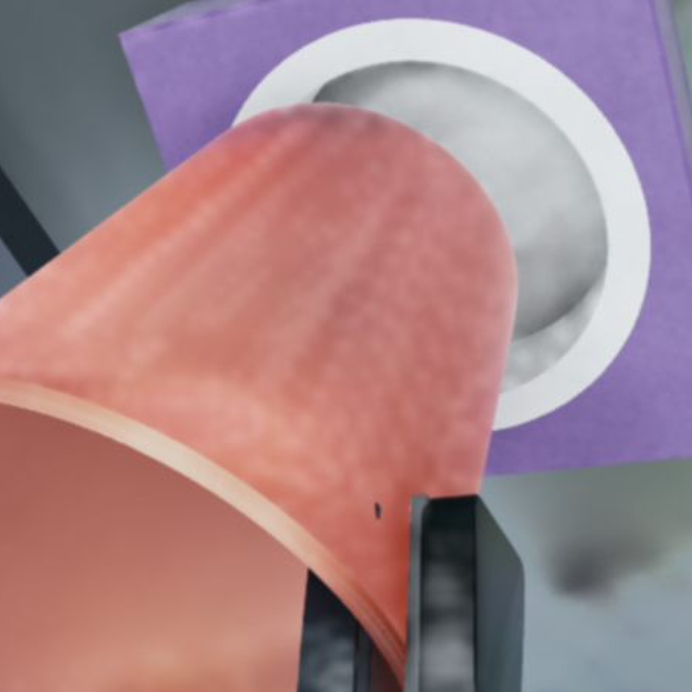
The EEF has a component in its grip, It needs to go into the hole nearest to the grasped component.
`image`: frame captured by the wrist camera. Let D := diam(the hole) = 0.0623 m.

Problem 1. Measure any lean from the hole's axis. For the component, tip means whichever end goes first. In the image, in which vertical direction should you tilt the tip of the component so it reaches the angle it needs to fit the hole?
Down

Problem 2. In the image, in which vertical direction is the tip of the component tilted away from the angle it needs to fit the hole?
Up

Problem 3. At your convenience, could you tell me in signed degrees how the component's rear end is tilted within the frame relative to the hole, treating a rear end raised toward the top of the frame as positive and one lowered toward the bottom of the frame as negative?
-10°

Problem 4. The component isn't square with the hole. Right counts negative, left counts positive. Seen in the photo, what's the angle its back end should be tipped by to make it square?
-4°

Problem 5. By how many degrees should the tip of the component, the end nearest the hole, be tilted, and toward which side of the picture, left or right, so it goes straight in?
4° to the left

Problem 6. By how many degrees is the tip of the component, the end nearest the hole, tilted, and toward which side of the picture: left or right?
4° to the right

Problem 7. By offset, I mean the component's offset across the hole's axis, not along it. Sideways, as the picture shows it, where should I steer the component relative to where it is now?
Further right

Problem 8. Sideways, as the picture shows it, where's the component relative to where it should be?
Too far left

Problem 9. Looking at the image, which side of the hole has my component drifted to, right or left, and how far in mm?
Left, 10.2 mm
